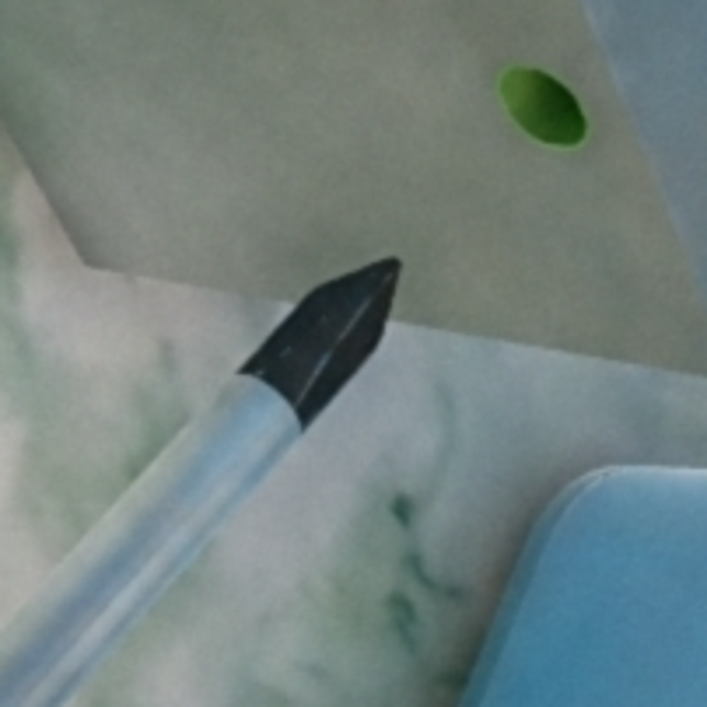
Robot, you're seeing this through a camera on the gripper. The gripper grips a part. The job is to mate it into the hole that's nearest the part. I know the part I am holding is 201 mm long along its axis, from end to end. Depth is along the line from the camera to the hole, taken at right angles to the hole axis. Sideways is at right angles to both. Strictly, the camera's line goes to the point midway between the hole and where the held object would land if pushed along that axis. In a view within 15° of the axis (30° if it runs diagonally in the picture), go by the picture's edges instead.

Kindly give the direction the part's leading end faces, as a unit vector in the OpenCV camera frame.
[0.61, -0.63, 0.48]
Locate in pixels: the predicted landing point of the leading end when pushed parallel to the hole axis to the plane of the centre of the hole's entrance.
(495, 148)
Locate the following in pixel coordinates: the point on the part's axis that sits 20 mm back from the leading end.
(218, 459)
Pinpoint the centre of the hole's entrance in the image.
(543, 107)
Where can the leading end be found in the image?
(396, 261)
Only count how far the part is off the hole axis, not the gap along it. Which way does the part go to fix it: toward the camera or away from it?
Toward the camera, 7.4 mm.
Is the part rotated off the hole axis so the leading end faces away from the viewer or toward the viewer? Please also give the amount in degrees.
1 degree away
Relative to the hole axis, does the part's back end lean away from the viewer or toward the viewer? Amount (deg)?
1 degree toward
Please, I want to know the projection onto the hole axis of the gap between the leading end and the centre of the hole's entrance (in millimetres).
12.4
